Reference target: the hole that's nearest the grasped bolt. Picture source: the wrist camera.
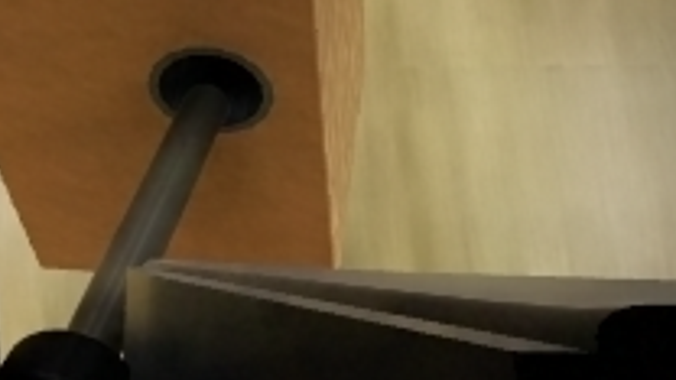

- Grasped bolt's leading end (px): (208, 98)
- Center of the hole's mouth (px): (210, 91)
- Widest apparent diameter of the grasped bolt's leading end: 44 px
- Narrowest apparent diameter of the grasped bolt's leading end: 38 px
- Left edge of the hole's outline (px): (157, 80)
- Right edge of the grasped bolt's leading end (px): (230, 104)
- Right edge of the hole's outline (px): (263, 102)
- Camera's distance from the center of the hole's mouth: 11.4 cm
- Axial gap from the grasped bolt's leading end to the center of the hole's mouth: 1 mm
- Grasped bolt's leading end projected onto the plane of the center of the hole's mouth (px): (210, 89)
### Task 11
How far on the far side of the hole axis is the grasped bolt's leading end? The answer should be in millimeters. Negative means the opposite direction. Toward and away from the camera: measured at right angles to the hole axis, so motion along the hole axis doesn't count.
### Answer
0
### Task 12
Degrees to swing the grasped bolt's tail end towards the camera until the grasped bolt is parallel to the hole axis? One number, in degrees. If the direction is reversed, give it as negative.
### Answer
-20
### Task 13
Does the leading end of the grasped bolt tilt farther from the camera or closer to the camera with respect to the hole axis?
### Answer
Farther
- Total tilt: 21 deg
